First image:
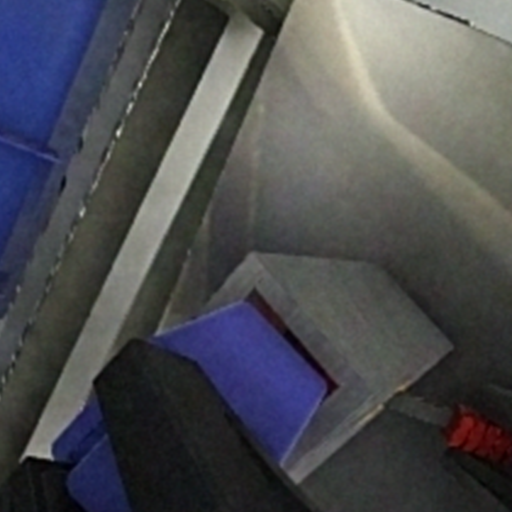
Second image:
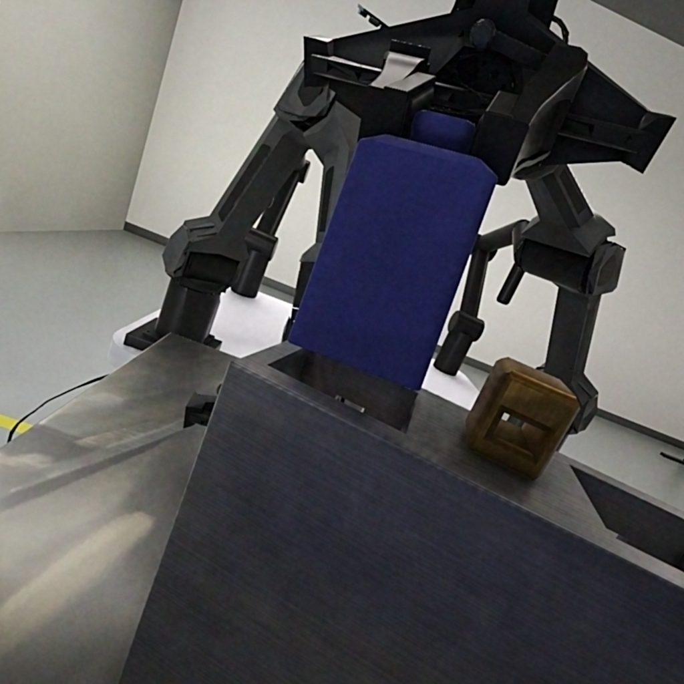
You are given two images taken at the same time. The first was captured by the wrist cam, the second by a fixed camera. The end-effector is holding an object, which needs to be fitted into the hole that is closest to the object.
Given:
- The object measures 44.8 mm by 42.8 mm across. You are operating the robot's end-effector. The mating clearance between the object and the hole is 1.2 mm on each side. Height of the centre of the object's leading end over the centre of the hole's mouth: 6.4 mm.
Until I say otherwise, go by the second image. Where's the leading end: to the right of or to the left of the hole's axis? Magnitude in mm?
0.4 mm right
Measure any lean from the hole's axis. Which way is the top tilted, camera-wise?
Away from the camera.
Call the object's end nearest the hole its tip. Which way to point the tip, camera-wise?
Away from the camera.
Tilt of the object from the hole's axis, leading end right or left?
Right
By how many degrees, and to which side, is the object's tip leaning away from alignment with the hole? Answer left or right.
3 degrees, right
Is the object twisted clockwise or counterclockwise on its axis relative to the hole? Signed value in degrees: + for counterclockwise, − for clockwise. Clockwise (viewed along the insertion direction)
0
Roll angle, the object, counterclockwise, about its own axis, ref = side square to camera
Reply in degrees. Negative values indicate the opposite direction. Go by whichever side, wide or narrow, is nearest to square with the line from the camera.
-8
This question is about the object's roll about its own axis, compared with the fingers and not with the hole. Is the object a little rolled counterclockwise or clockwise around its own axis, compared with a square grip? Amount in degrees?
1° clockwise
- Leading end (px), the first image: [243, 385]
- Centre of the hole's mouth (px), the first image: [252, 381]
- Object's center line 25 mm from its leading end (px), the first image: [219, 406]
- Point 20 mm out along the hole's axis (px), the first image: [223, 390]
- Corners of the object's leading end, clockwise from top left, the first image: [243, 295], [332, 387], [243, 469], [159, 383]
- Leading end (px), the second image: [360, 364]
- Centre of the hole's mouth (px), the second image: [352, 380]
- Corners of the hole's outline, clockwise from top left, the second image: [267, 364], [314, 343], [419, 393], [405, 433]
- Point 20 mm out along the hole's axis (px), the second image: [374, 329]
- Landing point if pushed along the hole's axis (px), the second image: [353, 380]
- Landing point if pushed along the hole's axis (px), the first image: [252, 382]
